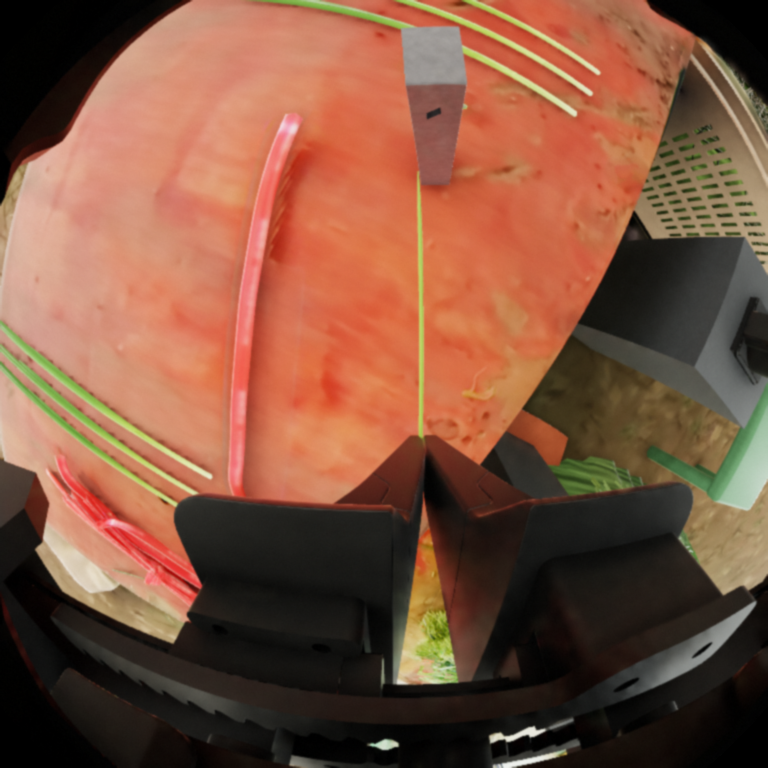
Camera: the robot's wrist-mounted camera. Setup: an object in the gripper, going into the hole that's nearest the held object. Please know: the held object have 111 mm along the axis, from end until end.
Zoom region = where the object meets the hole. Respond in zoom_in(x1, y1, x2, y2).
zoom_in(330, 90, 530, 290)
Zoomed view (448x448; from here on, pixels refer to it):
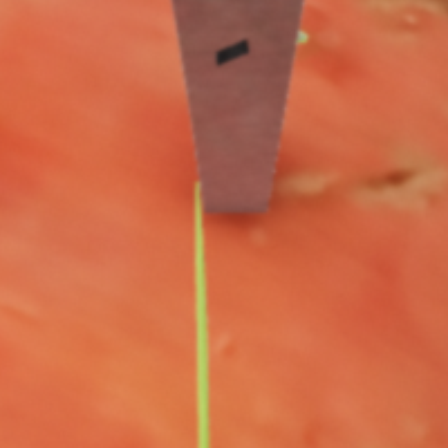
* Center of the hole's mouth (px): (231, 52)
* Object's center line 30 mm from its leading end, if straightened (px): (205, 392)
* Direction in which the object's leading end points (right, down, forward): [-0.01, -0.98, -0.18]
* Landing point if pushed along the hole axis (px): (188, 42)
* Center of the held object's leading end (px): (197, 181)

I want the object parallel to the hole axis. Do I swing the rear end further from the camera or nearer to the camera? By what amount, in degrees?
Further, 7.7°

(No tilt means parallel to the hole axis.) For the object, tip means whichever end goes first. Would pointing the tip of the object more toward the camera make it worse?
No
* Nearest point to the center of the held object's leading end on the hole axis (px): (241, 188)

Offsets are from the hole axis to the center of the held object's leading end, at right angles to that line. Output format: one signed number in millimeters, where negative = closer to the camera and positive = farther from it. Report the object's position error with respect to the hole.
-4.2

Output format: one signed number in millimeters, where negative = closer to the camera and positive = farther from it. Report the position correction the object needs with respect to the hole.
4.2
